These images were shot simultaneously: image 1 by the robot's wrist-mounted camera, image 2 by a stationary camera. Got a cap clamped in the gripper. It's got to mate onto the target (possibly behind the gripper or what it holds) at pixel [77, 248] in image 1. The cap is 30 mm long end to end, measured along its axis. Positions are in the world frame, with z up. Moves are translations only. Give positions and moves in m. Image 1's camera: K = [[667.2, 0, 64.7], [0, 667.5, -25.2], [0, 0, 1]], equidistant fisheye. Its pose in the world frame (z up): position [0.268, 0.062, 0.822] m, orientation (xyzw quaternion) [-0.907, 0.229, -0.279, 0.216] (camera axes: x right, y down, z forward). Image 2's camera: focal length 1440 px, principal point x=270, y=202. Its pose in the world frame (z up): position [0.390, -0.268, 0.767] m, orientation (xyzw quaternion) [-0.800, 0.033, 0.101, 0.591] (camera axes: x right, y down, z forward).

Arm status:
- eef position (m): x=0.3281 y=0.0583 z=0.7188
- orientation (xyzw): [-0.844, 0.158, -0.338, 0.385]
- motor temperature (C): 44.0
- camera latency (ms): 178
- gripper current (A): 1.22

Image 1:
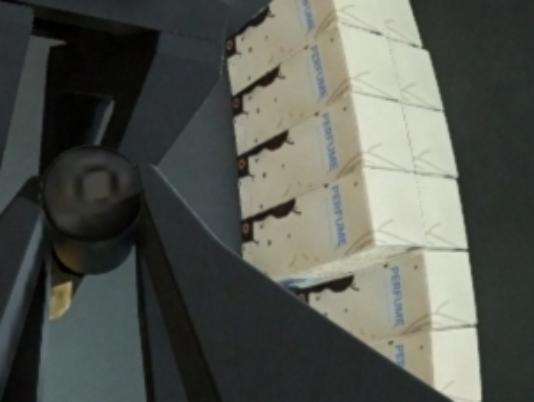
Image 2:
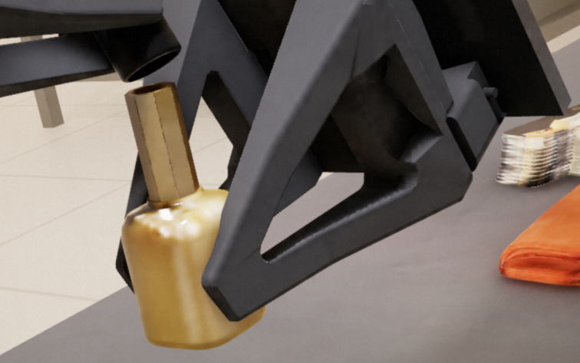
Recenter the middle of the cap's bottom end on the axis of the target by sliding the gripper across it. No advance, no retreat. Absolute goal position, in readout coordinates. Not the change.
x=0.3262 y=0.0576 z=0.7188
